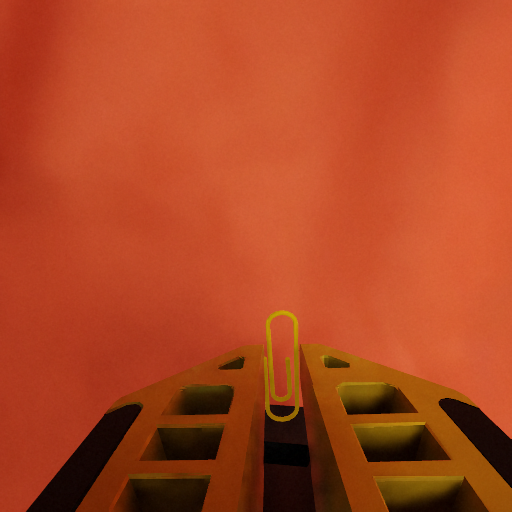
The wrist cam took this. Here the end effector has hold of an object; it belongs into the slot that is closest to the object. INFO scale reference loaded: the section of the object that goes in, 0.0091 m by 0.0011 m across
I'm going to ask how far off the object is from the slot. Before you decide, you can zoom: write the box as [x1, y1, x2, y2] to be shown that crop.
[140, 280, 360, 500]
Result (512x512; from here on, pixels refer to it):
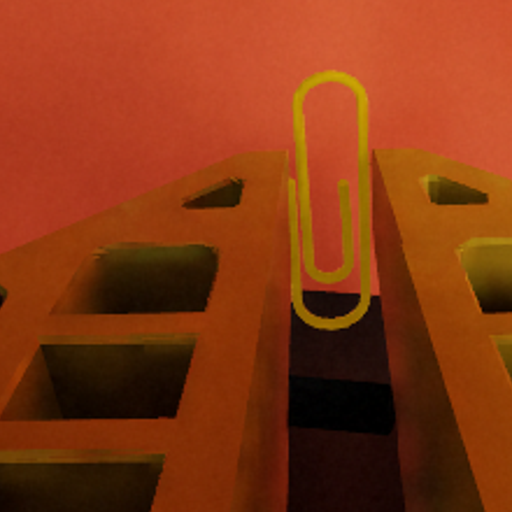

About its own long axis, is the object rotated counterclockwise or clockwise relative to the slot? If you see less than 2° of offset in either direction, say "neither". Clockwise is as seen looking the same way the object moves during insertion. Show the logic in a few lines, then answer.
Across its leading end, its midline runs from x=304, y=329 to x=360, y=326
Matched to the slot, that would run from x=304, y=325 to x=361, y=329
So it's rolled about 9° counterclockwise
Final answer: counterclockwise

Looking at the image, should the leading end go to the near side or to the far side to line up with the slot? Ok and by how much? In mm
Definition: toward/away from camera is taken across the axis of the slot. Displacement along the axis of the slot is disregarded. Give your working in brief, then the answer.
Leading end at x=332, y=327, slot at x=337, y=404
Gap along the axis ≈ 12.3 mm
Pushed straight in, it lands at x=336, y=388
Its miss has a component of 15.4 px to the far side
Scale that way ≈ 7.94 px/mm
Offset = 15.4 / 7.94 = 1.9 mm
Final answer: near side, 1.9 mm

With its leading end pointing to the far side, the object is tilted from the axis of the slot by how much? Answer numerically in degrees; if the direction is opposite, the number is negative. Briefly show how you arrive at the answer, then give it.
If it were straight, the object would be seen about 34° from end-on
It's seen about 42° from end-on
Its tail end leans 42 - 34 = 8° to the far side, so its leading end points to the near side
Final answer: -8
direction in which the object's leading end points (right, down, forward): [0.07, 0.91, 0.41]
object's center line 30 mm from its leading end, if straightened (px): x=322, y=140
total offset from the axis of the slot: 1.9 mm
